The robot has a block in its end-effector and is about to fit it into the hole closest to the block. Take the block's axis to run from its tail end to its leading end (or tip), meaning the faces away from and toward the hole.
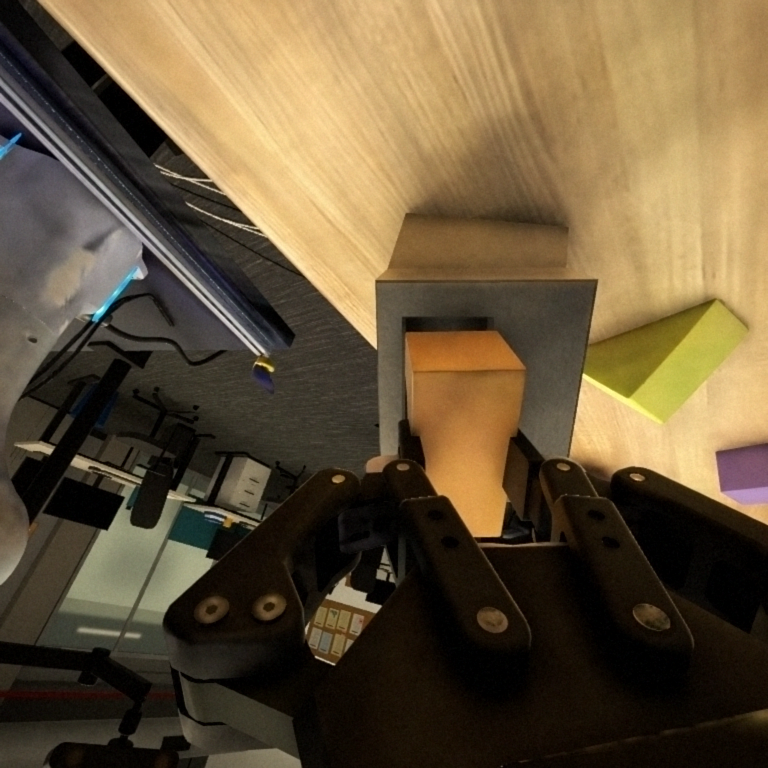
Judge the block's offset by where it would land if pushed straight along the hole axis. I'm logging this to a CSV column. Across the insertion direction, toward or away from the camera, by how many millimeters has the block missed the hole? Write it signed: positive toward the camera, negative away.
-2

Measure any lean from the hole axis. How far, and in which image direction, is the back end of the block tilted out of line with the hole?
7° to the right

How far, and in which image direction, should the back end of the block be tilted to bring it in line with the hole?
7° to the left

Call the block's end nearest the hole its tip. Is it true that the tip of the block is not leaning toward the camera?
No
